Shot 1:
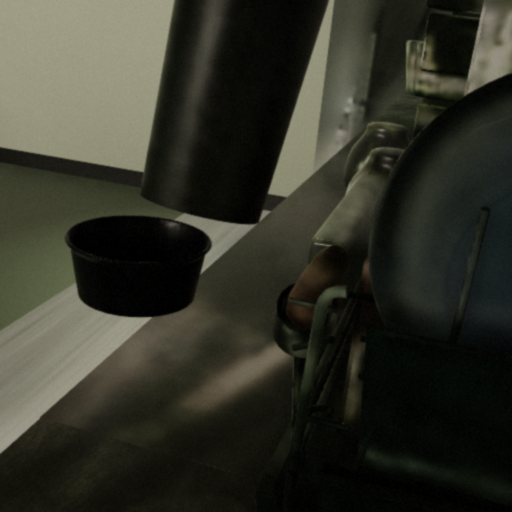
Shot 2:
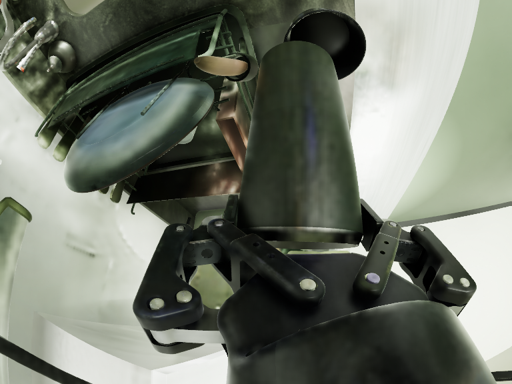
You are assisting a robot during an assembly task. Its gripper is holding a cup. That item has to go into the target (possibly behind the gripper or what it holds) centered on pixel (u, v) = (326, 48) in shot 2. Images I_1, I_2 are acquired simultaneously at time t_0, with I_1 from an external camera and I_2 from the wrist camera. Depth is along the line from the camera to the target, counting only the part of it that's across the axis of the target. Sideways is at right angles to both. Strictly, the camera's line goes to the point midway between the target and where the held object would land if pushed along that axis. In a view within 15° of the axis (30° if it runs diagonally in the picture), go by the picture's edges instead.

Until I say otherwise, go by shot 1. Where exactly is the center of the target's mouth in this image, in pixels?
(139, 237)

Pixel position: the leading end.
(199, 207)

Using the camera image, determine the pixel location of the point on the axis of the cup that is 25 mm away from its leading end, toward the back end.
(209, 166)

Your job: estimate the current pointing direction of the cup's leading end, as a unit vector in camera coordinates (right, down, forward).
[-0.24, 0.95, 0.18]

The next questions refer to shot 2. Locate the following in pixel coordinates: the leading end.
(297, 69)

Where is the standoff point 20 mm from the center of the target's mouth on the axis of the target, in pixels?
(330, 57)

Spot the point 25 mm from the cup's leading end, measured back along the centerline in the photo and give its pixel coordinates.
(298, 88)

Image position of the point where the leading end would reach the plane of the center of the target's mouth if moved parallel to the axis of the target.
(294, 59)

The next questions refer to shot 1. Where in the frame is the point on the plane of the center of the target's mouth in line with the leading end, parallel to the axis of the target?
(197, 243)

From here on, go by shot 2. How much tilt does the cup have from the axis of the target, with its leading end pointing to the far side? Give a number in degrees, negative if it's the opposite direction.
-10

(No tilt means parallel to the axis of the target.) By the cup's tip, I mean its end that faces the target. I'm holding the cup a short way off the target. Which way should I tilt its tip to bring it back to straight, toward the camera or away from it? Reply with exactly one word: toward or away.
away

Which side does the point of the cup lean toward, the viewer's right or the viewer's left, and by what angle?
The viewer's right, 8°

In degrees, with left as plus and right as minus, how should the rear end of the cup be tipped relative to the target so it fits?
-8°

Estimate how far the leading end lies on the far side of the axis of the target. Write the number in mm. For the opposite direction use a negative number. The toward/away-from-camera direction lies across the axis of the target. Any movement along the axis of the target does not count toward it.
1.3

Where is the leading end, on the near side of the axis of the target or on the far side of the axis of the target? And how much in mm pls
far side, 1.3 mm

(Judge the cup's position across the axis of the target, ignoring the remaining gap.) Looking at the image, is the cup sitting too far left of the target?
Yes

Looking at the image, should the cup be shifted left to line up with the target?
No

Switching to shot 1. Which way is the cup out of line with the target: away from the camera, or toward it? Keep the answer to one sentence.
It is out of line toward the camera.

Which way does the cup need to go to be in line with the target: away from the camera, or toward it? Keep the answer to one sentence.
It needs to go away from the camera.

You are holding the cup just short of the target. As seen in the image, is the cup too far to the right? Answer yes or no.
Yes

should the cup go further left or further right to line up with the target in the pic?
further left
